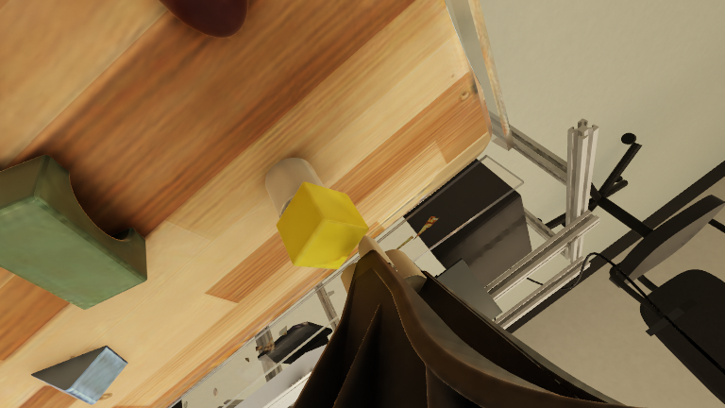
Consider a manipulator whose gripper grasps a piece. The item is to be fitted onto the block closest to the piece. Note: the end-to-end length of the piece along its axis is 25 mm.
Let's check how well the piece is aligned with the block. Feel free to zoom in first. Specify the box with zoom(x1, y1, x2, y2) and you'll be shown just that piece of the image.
zoom(240, 130, 480, 370)
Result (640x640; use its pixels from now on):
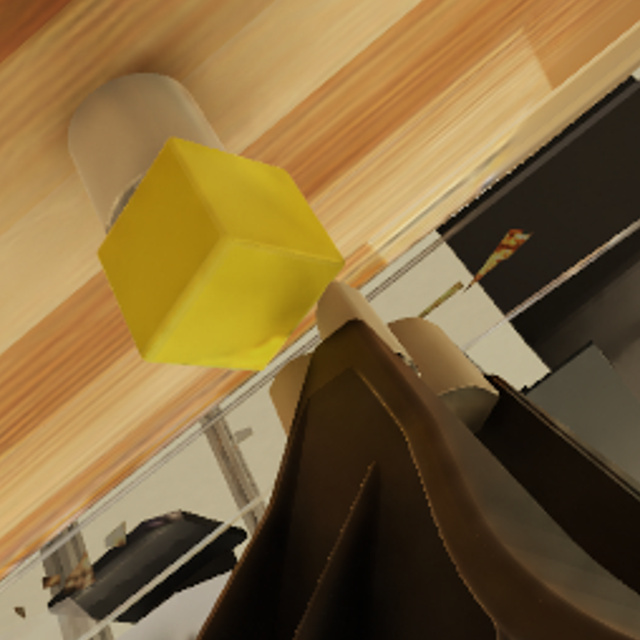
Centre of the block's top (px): [248, 313]
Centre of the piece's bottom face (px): [355, 359]
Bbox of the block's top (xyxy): [141, 239, 350, 374]
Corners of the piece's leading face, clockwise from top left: [331, 276], [443, 326], [378, 436], [264, 393]
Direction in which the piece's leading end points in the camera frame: [-0.27, -0.30, 0.92]
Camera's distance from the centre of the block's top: 15.9 cm
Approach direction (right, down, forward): [-0.45, -0.63, 0.63]
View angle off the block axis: 54.3°
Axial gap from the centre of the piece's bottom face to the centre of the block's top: 13.1 mm
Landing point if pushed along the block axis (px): [322, 307]
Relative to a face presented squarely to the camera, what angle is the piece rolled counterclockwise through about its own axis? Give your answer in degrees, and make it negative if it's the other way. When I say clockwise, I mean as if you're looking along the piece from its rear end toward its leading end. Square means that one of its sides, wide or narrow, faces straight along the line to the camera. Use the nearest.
30.7
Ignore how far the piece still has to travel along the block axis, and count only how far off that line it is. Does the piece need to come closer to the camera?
Yes.
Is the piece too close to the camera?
No.
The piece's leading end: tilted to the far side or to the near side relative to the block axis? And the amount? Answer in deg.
Far side, 27.3°
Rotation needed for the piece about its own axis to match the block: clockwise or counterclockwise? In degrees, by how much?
Counterclockwise, 1.7°
